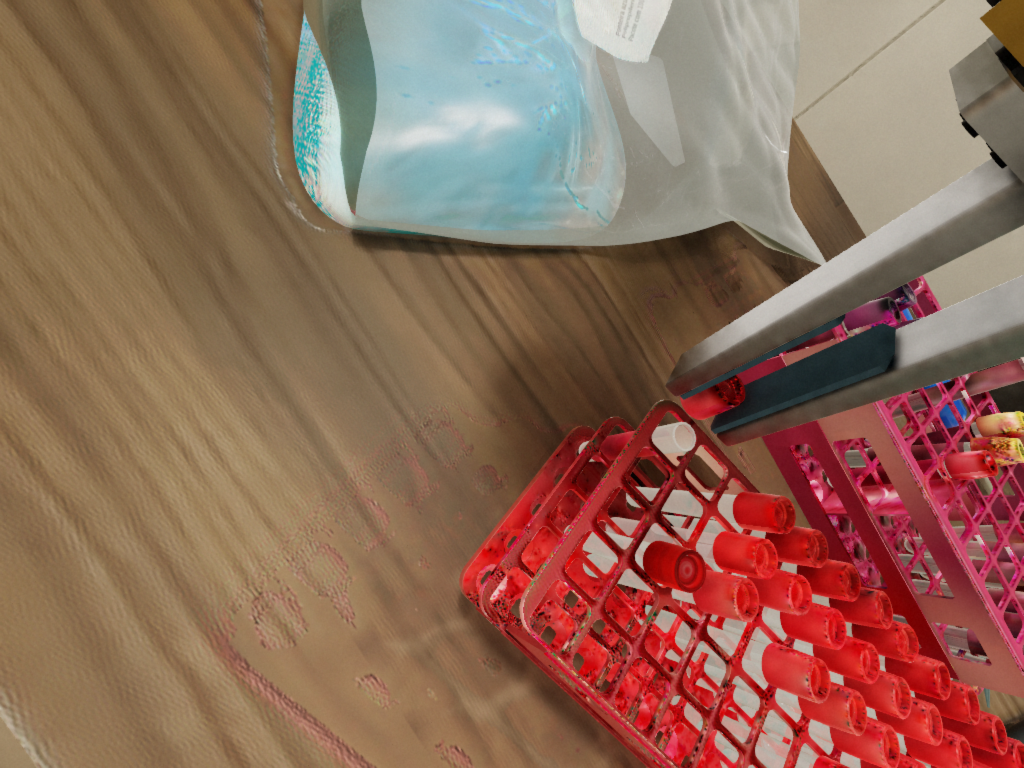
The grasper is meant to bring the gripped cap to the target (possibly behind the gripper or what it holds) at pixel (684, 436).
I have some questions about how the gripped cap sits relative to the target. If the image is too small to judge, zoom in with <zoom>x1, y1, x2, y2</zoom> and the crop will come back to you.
<zoom>630, 350, 780, 500</zoom>
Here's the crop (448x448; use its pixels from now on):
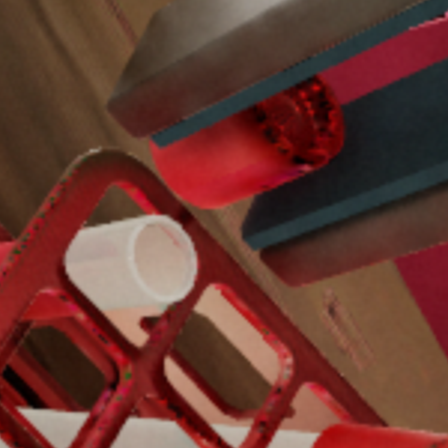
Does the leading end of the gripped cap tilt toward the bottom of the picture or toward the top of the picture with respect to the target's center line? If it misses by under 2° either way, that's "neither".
down
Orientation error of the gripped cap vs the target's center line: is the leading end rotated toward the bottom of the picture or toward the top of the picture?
down
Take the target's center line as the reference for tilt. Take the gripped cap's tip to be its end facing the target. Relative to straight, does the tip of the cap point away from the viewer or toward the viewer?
toward
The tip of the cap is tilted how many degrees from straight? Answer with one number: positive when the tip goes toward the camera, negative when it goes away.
+4°
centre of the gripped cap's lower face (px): (193, 153)
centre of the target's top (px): (163, 258)
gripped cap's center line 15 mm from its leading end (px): (292, 111)
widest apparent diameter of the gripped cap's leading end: 120 px
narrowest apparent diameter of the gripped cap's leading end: 79 px
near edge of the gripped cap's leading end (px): (151, 160)
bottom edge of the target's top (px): (175, 303)
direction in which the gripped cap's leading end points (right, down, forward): [-0.40, 0.35, 0.84]
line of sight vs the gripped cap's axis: 51°
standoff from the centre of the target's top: 8.0 mm
